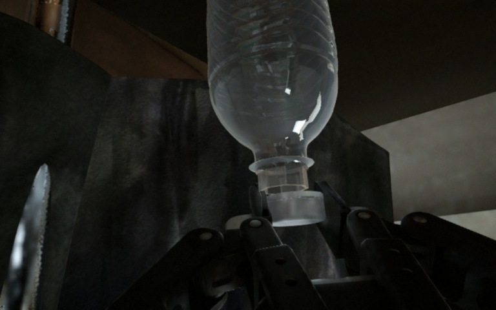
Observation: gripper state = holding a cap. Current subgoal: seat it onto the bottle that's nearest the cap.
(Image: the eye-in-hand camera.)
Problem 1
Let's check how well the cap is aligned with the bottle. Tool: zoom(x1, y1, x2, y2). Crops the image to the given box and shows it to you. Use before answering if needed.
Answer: zoom(240, 180, 340, 280)
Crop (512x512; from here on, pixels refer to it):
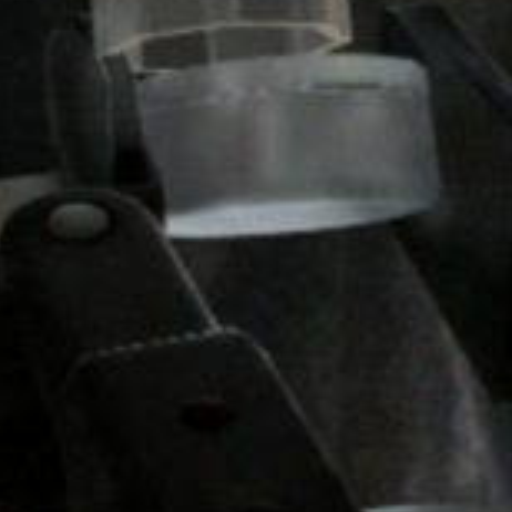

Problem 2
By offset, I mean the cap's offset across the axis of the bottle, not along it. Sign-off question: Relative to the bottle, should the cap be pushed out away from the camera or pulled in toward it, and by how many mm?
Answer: In toward the camera, 2.7 mm

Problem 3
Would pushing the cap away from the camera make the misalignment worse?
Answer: Yes
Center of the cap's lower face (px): [267, 86]
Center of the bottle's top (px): [225, 49]
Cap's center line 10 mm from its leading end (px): [279, 195]
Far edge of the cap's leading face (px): [268, 111]
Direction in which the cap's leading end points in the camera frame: [-0.07, -0.95, 0.31]
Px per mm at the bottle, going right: 11.0
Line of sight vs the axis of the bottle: 79°
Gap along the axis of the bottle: 3.2 mm
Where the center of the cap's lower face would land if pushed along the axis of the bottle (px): [263, 51]
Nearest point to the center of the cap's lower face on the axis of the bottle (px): [228, 84]
